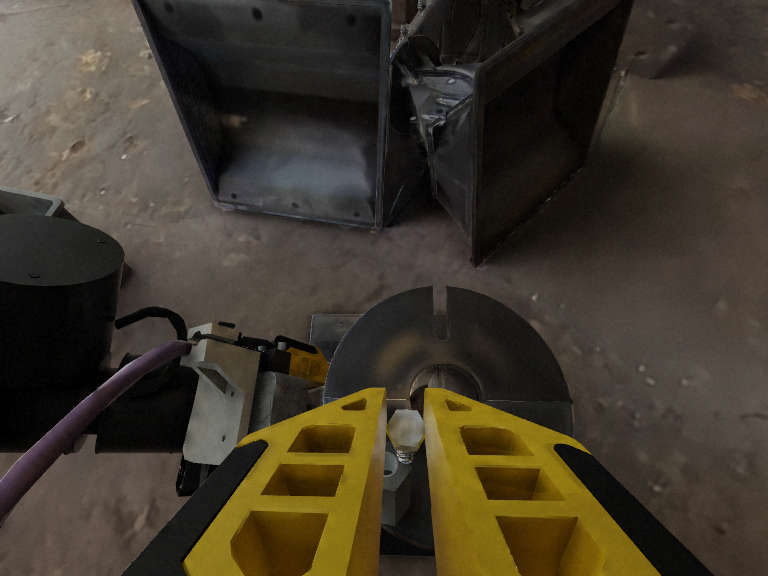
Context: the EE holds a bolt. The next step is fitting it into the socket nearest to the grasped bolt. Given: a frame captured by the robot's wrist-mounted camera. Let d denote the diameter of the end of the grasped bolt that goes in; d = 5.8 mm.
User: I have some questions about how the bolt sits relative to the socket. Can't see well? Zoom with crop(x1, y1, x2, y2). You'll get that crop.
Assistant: crop(340, 390, 450, 500)
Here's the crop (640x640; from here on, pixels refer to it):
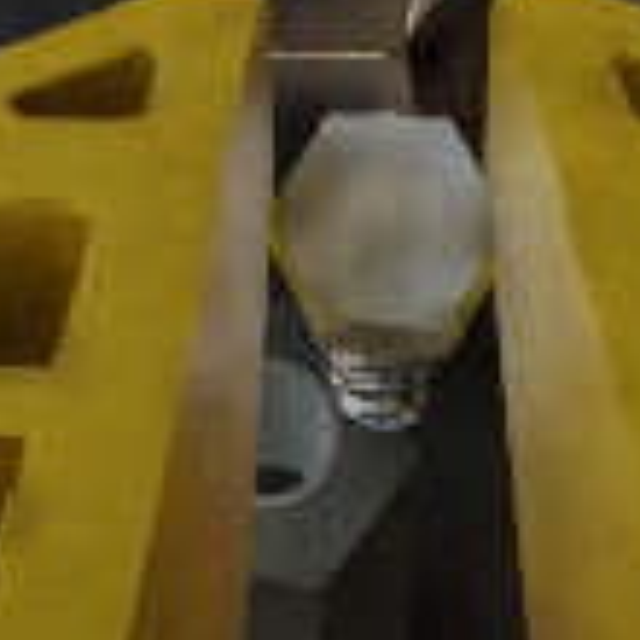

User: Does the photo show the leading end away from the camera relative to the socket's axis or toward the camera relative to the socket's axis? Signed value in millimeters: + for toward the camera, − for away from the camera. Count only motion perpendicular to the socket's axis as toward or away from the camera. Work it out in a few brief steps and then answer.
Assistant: Leading end at (383, 375), socket at (266, 430)
Gap along the axis ≈ 1.2 mm
Pushed straight in, it lands at (382, 384)
Its miss has a component of 48.5 px away from the camera
Scale that way ≈ 18.84 px/mm
Offset = 48.5 / 18.84 = 2.6 mm
=> -2.6

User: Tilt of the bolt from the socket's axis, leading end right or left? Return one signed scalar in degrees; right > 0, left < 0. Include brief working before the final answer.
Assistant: Leading end at (383, 375)
20 mm back along its center line: (387, 246)
If it were straight, that would be at (390, 207)
The difference has a component of 4.6 px left
At about 20.73 px/mm, that's 4.6 / 20.73 = 0.2 mm
Its tail end leans asin(0.2 / 20) = 1° that way, so its leading end points right
=> 1

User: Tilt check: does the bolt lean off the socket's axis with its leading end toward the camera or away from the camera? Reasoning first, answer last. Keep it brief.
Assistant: Leading end at (383, 375)
20 mm back along its center line: (387, 246)
If it were straight, that would be at (390, 207)
The difference has a component of 38.3 px toward the camera
At about 20.23 px/mm, that's 38.3 / 20.23 = 1.9 mm
Its tail end leans asin(1.9 / 20) = 5° that way, so its leading end points away from the camera
=> away

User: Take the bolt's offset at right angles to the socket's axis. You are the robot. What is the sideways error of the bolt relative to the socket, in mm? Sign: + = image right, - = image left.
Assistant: +6.4 mm

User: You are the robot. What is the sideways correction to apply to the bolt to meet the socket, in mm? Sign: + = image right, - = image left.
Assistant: -6.4 mm
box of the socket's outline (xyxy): [205, 367, 328, 496]
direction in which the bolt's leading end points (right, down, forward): [0.04, 0.67, 0.74]
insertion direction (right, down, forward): [0.02, 0.74, 0.68]
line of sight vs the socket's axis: 20°
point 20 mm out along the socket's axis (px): (258, 268)
